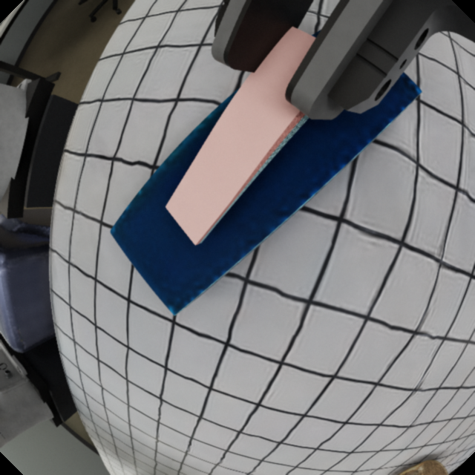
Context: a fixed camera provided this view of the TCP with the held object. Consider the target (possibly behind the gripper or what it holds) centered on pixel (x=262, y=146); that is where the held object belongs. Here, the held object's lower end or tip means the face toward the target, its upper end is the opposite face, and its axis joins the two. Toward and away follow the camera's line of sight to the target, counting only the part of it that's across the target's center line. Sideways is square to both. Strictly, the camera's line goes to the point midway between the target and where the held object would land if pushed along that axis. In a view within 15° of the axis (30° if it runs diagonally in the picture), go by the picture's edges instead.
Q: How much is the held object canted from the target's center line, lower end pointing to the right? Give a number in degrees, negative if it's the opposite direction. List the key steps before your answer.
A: Lower end at [249, 140]
10 mm back along its center line: [234, 133]
If it were straight, that would be at [243, 129]
The difference has a component of 9.9 px to the left
At about 3.76 px/mm, that's 9.9 / 3.76 = 2.6 mm
Its upper end leans asin(2.6 / 10) = 15° that way, so its lower end points to the right
Final answer: 15
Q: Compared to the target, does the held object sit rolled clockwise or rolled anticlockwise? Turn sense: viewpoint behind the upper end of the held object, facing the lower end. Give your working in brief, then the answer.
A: Across its lower end, its midline runs from [186, 222] to [325, 56]
Matched to the target, that would run from [183, 219] to [330, 59]
So it's rolled about 3° anticlockwise
Final answer: Anticlockwise
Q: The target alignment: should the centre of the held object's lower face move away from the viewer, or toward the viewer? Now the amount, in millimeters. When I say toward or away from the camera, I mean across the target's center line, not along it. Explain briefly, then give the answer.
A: Lower end at [249, 140], target at [262, 146]
Gap along the axis ≈ 16.6 mm
Pushed straight on, it lands at [256, 154]
Its miss has a component of 4.9 px toward the viewer
Scale that way ≈ 2.49 px/mm
Offset = 4.9 / 2.49 = 2.0 mm
Final answer: Away, 2.0 mm
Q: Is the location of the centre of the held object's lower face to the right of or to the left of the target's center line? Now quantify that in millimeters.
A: Left, 3.2 mm
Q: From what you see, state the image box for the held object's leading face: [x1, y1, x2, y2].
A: [172, 42, 351, 242]
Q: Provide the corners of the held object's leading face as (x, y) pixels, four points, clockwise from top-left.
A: [300, 42], [351, 73], [202, 242], [172, 205]
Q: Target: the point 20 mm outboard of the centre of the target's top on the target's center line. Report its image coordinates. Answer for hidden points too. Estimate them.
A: [254, 127]
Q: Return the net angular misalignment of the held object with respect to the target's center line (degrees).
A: 15°
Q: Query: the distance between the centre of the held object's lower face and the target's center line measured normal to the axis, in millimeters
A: 3.8 mm
